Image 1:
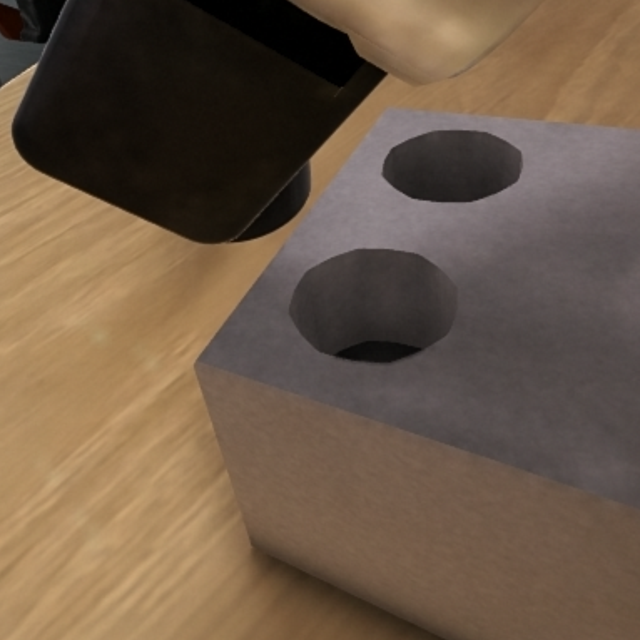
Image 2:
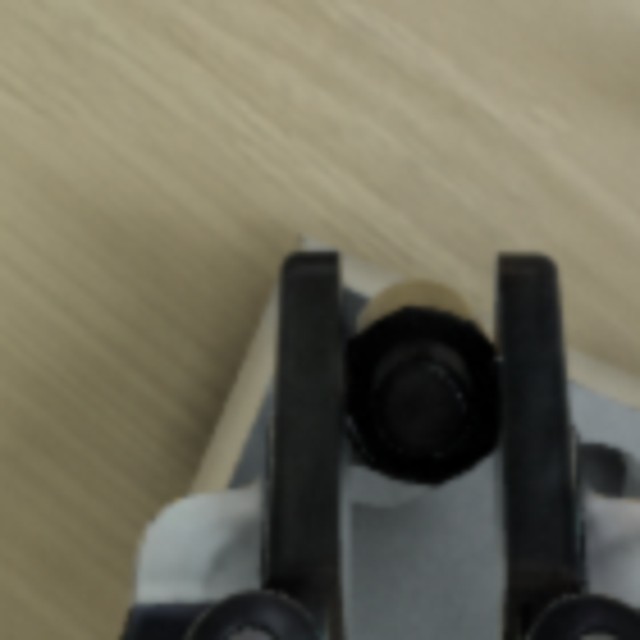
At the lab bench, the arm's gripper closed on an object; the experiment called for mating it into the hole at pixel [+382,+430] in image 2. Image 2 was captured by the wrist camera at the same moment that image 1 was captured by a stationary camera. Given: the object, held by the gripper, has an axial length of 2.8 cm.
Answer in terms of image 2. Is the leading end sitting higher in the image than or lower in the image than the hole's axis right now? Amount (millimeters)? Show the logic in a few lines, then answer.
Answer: Leading end at [419, 347], hole at [382, 430]
Gap along the axis ≈ 14.6 mm
Pushed straight in, it lands at [403, 323]
Its miss has a component of 106.0 px toward the top of the picture
Scale that way ≈ 7.91 px/mm
Offset = 106.0 / 7.91 = 13.4 mm
So: Higher, 13.4 mm

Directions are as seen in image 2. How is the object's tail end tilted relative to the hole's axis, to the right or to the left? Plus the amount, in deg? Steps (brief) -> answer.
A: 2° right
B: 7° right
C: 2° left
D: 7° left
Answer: Leading end at [419, 347]
20 mm back along its center line: [421, 390]
If it were straight, that would be at [446, 387]
The difference has a component of 24.1 px to the left
At about 9.36 px/mm, that's 24.1 / 9.36 = 2.6 mm
Its tail end leans asin(2.6 / 20) = 7° that way, so its leading end points to the right
So: D

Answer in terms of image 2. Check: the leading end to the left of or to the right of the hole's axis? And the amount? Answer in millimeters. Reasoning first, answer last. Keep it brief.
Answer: Leading end at [419, 347], hole at [382, 430]
Gap along the axis ≈ 14.6 mm
Pushed straight in, it lands at [403, 323]
Its miss has a component of 21.1 px to the right
Scale that way ≈ 7.63 px/mm
Offset = 21.1 / 7.63 = 2.8 mm
So: Right, 2.8 mm

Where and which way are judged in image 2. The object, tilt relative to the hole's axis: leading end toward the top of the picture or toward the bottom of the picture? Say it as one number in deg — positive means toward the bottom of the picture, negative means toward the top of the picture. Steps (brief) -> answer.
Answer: Leading end at [419, 347]
20 mm back along its center line: [421, 390]
If it were straight, that would be at [446, 387]
The difference has a component of 2.1 px toward the bottom of the picture
At about 9.74 px/mm, that's 2.1 / 9.74 = 0.2 mm
Its tail end leans asin(0.2 / 20) = 1° that way, so its leading end points toward the top of the picture
So: -1

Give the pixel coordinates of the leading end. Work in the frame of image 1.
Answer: [238, 192]

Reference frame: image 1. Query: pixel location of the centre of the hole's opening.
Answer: [371, 300]

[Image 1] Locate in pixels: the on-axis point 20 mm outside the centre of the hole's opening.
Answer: [357, 153]

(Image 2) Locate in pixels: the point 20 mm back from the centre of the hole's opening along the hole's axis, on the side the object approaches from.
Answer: [402, 477]

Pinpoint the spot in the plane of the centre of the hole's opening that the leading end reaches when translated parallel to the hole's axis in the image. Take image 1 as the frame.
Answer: [260, 289]

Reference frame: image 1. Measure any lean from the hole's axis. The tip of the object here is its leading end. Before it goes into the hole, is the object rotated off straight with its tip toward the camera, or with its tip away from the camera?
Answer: It's rotated with its tip away from the camera.
